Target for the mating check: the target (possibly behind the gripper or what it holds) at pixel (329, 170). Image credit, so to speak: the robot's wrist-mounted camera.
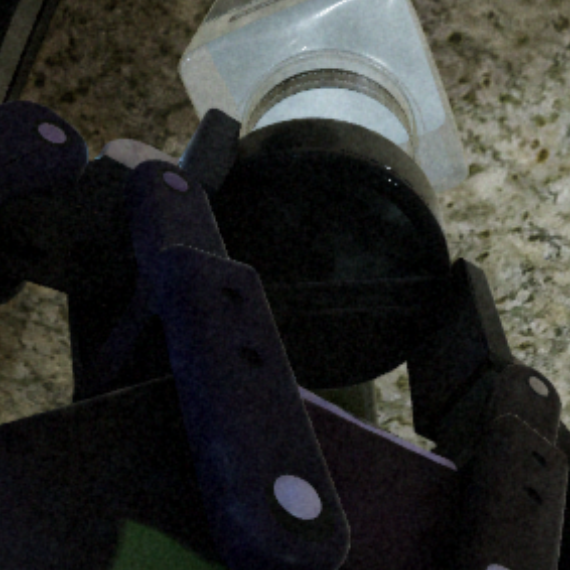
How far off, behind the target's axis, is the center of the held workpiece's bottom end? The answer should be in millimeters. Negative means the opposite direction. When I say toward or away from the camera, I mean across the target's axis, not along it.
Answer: -3.4
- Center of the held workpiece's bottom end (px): (316, 236)
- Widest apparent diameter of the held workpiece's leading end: 253 px
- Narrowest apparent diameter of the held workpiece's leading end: 223 px
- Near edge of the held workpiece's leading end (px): (314, 115)
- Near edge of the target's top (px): (328, 81)
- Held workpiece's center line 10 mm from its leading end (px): (313, 260)
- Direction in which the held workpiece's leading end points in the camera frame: [0.02, -0.46, 0.89]
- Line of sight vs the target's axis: 24 degrees
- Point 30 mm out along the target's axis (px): (330, 223)
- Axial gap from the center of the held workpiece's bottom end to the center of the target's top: 42.4 mm
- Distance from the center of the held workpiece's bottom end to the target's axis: 4.7 mm
